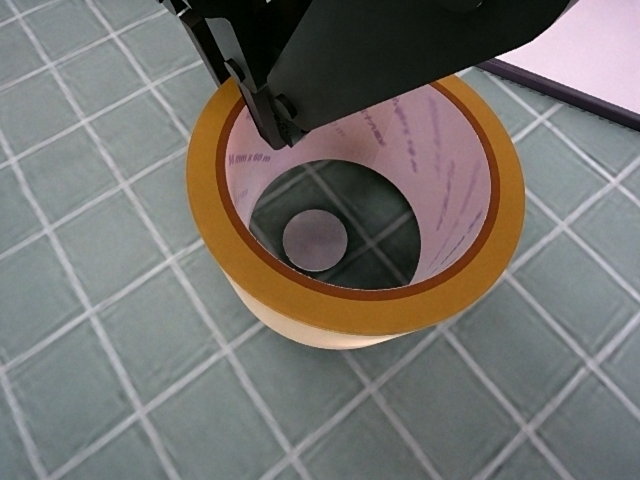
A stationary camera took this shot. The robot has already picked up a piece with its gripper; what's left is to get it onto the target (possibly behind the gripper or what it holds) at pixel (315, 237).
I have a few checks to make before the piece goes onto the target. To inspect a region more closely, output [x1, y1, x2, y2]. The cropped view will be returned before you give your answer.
[170, 60, 510, 400]
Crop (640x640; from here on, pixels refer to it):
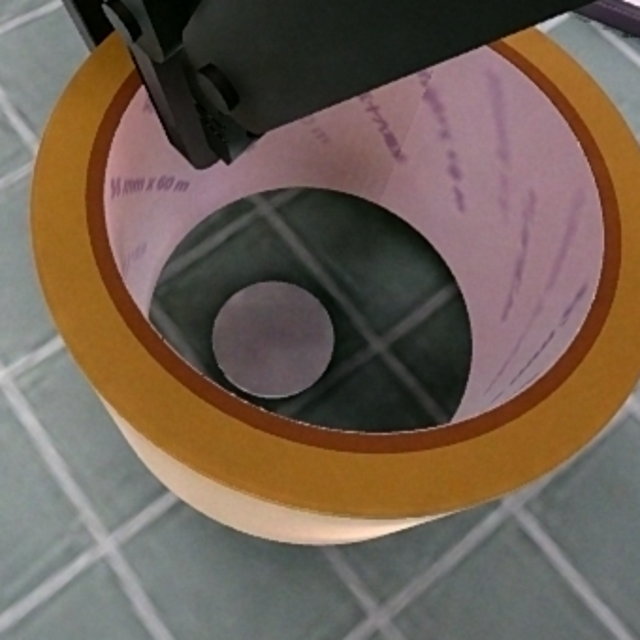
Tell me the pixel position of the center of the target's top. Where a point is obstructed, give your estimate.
(273, 333)
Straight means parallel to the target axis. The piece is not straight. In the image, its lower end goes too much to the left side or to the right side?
left
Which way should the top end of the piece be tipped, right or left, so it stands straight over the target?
It should be tipped left.
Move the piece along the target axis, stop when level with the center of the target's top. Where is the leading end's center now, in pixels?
(311, 333)
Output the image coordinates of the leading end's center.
(312, 325)
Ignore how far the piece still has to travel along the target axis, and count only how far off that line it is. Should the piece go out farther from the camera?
No
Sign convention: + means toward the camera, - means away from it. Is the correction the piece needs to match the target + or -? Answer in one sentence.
The correction is +.
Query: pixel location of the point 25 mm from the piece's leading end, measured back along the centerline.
(329, 275)
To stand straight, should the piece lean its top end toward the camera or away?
toward
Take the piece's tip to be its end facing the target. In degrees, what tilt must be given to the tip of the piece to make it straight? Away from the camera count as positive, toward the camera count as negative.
+2.0°
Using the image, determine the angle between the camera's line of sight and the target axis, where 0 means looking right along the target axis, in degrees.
19.9
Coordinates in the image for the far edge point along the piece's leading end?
(322, 153)
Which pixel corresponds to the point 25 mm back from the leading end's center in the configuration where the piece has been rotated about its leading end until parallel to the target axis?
(319, 279)
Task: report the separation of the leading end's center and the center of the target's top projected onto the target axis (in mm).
5
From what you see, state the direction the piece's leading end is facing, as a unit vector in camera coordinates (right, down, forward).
[-0.09, 0.36, 0.93]
